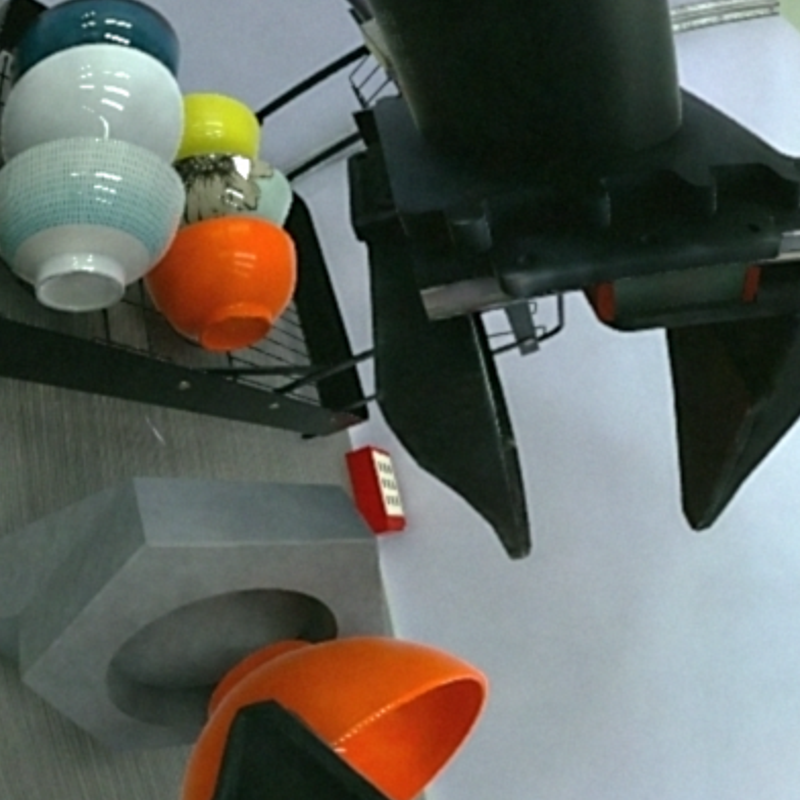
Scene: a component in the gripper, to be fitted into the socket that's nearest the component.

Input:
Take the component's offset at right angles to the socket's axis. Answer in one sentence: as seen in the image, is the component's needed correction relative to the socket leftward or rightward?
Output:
Its needed correction is leftward.
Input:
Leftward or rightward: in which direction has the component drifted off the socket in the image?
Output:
Rightward
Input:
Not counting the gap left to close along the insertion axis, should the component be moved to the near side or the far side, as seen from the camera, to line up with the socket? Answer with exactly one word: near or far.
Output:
near
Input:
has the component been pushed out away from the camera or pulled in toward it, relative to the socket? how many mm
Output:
pushed out away from the camera, 12.3 mm
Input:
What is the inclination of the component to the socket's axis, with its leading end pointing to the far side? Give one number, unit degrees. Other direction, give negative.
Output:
5
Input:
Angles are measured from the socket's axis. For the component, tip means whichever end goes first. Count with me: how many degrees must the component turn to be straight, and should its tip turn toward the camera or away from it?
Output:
5 degrees, toward the camera.
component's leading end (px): (265, 688)
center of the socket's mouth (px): (226, 669)
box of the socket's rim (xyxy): [104, 588, 337, 727]
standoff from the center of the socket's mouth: 6.2 mm
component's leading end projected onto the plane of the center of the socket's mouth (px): (260, 674)
